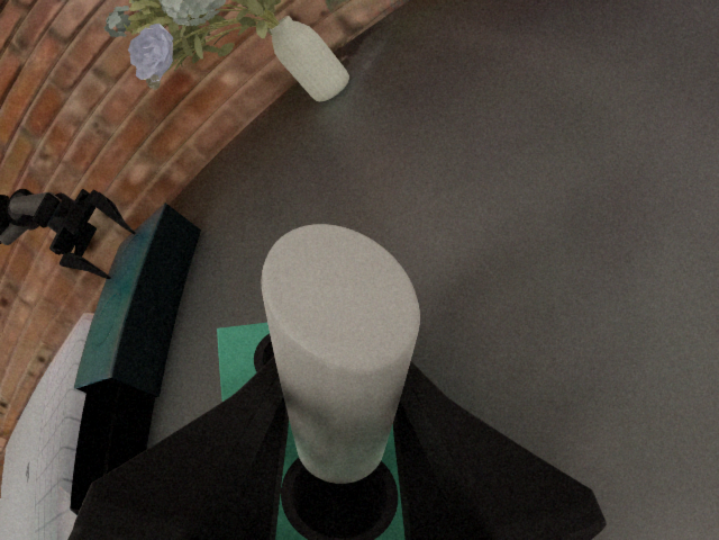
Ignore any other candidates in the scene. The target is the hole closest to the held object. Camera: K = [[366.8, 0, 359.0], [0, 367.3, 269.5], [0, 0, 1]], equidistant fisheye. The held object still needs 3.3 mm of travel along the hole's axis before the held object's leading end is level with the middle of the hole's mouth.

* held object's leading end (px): (340,443)
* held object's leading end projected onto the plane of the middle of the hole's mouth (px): (340,447)
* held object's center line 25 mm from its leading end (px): (341,416)
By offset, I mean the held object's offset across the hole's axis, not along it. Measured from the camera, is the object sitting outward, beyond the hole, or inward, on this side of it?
Outward
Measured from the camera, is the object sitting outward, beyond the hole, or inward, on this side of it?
Outward
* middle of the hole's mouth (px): (340,493)
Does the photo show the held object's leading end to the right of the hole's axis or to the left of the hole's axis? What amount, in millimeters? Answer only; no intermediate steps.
left, 3.2 mm
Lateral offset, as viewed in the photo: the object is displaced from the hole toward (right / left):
Left
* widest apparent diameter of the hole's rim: 95 px
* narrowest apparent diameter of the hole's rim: 84 px
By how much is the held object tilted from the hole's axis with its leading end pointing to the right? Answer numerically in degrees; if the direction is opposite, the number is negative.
+3
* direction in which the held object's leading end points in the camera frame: [-0.05, 0.76, 0.65]
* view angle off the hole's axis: 19°
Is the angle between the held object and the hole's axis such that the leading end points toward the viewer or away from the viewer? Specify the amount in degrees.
away, 5°
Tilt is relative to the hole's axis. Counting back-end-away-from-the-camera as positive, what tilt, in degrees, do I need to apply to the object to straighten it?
5 degrees
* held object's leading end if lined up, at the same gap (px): (340,491)
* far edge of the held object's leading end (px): (347,406)
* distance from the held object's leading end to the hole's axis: 20.1 mm
